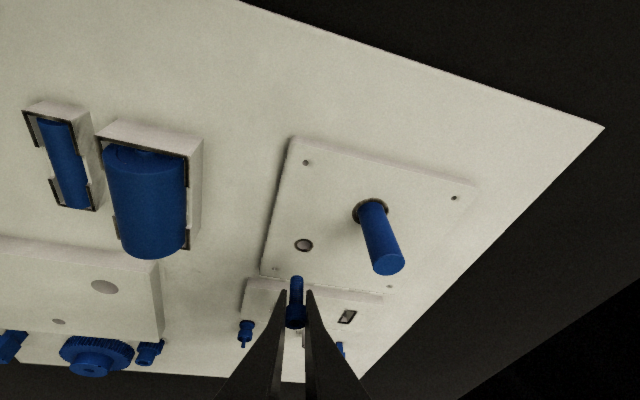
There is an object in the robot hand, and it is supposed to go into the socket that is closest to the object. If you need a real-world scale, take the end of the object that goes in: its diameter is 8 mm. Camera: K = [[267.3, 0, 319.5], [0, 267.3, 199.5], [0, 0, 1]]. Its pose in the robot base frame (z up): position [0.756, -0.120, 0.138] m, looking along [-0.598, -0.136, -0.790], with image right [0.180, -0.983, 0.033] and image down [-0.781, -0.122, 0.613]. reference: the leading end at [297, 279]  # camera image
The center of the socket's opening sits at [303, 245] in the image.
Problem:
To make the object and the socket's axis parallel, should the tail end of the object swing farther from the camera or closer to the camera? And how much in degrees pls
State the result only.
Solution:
Farther, 2.1°

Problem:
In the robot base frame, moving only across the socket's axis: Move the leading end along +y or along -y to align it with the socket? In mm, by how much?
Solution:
-y, 3.1 mm

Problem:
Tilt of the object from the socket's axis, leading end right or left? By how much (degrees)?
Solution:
Left, 0.3°

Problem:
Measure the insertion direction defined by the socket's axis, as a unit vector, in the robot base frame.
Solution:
[0.00, 0.00, -1.00]

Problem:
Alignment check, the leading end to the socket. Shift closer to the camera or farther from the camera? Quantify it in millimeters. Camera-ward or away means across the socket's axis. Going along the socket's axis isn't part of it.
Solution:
Closer, 4.7 mm

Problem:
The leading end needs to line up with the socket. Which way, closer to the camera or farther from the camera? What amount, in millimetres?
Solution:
Closer, 4.7 mm

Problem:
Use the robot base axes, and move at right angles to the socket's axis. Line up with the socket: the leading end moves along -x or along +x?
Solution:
+x

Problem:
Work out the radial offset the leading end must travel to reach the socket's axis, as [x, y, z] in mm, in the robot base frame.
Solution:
[5.1, -3.1, 0.0]
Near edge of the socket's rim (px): [304, 240]
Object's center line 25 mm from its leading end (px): [295, 318]
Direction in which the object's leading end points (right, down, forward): [-0.04, -0.58, 0.81]
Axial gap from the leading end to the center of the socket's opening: 23.2 mm
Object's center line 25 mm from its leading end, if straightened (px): [295, 319]
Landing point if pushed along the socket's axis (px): [298, 250]
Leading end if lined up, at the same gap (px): [303, 274]
